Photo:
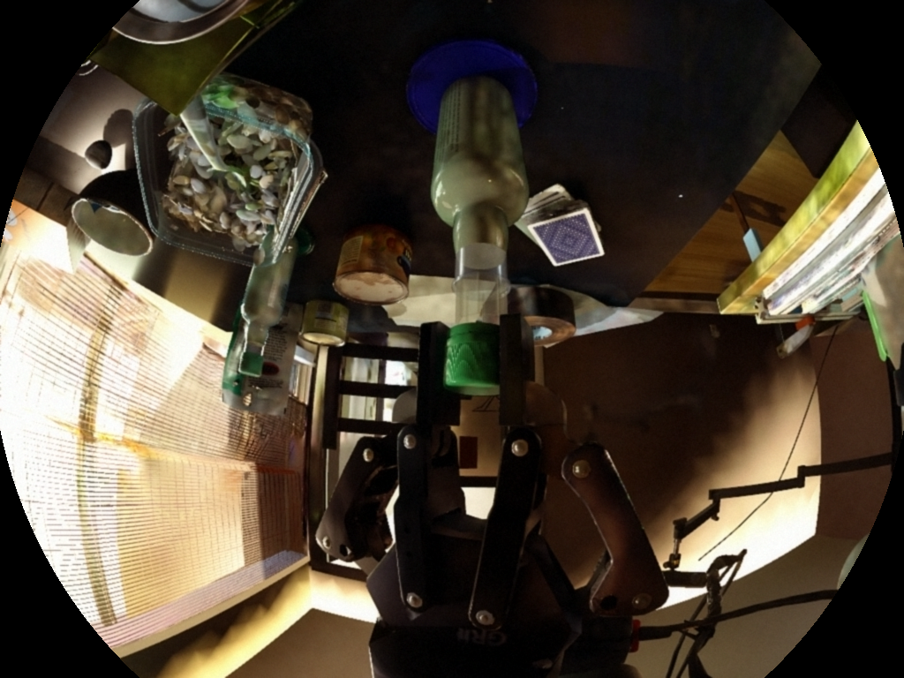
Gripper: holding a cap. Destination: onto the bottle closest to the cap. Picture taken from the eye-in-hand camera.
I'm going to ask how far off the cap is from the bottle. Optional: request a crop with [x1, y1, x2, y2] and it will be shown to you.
[400, 270, 540, 410]
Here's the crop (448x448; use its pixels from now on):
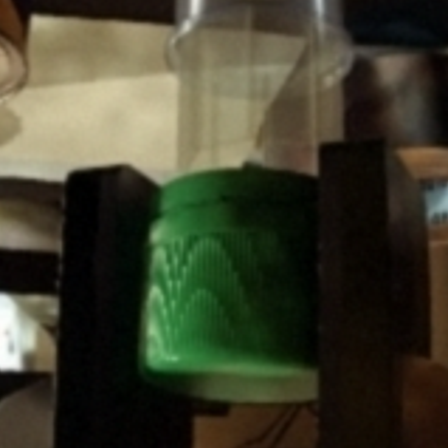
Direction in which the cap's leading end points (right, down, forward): [0.06, -0.94, 0.34]

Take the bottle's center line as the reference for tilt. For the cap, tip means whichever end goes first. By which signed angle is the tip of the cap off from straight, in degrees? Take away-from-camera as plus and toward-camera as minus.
+2.7°

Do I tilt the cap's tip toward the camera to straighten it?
Yes.
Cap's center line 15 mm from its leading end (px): [251, 332]
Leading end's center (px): [255, 208]
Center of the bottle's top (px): [259, 168]

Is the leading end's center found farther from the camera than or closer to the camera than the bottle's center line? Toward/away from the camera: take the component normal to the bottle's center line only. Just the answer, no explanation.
Closer

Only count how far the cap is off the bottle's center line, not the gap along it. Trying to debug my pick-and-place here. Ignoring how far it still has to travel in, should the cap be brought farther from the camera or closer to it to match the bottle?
Farther

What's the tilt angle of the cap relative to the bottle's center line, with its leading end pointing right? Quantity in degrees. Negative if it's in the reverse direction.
1.4
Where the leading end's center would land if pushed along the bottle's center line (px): [256, 159]
